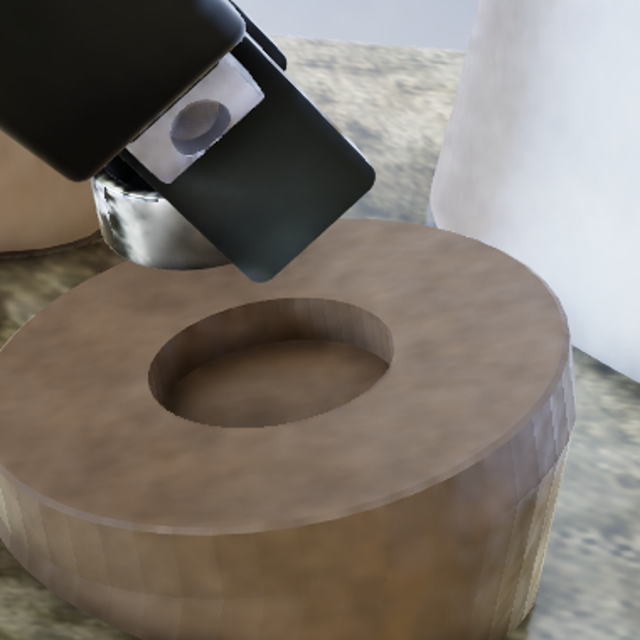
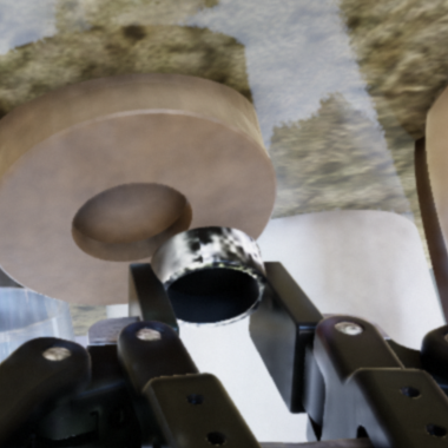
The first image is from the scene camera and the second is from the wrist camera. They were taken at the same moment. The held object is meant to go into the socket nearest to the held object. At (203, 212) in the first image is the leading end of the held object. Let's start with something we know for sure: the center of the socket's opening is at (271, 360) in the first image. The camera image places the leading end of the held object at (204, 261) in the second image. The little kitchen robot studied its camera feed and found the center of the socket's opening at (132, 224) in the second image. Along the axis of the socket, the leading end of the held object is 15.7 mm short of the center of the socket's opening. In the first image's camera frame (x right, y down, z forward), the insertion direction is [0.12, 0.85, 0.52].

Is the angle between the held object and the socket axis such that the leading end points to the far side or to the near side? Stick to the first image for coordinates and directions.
Far side
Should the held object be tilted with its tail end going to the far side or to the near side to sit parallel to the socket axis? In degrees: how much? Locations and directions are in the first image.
Far side, 6°
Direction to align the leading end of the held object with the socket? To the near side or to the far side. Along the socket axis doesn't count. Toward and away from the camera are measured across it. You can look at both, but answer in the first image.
Near side
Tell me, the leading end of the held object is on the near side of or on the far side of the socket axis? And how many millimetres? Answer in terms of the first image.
Far side, 15.4 mm
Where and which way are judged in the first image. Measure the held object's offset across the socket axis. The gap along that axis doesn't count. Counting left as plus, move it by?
-5.4 mm
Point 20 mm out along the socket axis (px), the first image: (248, 229)
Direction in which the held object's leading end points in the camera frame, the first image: [0.10, 0.79, 0.60]
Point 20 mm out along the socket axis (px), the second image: (144, 284)
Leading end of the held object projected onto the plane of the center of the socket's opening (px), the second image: (191, 215)
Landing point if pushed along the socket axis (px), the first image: (222, 312)
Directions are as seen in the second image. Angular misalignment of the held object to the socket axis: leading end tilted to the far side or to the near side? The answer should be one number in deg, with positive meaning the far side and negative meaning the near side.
3
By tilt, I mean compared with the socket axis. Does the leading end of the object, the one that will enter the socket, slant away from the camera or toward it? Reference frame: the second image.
away
